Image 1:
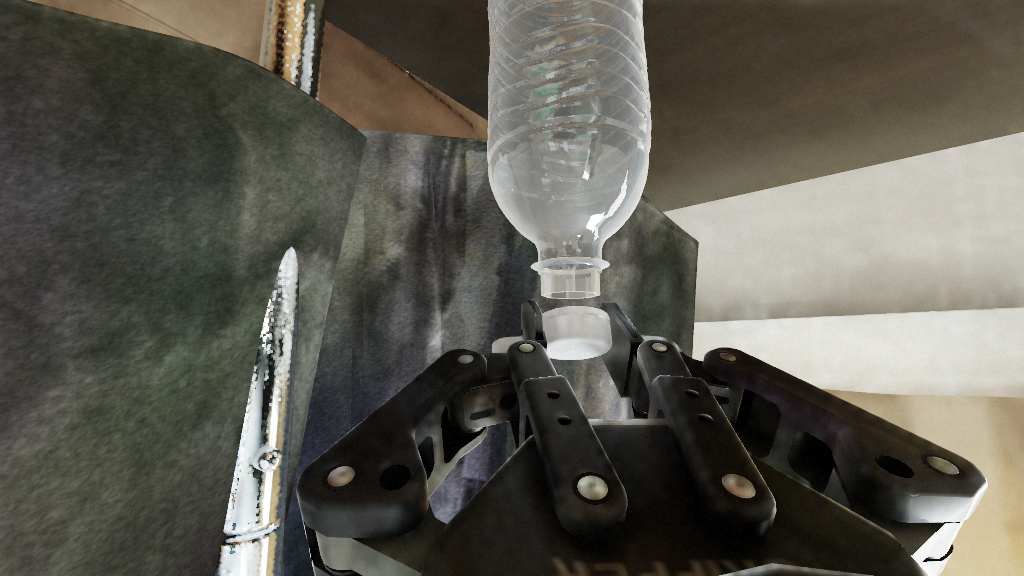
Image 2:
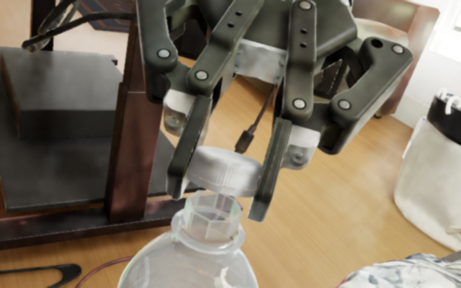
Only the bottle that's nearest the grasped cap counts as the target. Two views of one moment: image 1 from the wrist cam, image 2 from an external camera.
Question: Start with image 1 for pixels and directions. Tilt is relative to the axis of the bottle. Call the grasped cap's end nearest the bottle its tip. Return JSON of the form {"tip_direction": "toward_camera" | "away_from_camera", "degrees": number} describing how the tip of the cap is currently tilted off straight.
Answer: {"tip_direction": "away_from_camera", "degrees": 17}

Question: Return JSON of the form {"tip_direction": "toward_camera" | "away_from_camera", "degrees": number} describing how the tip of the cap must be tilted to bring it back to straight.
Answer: {"tip_direction": "toward_camera", "degrees": 17}

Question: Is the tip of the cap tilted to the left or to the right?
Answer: The tip is tilted to the left.

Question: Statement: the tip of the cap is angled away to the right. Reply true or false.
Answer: false

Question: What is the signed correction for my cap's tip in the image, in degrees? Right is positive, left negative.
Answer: 3°
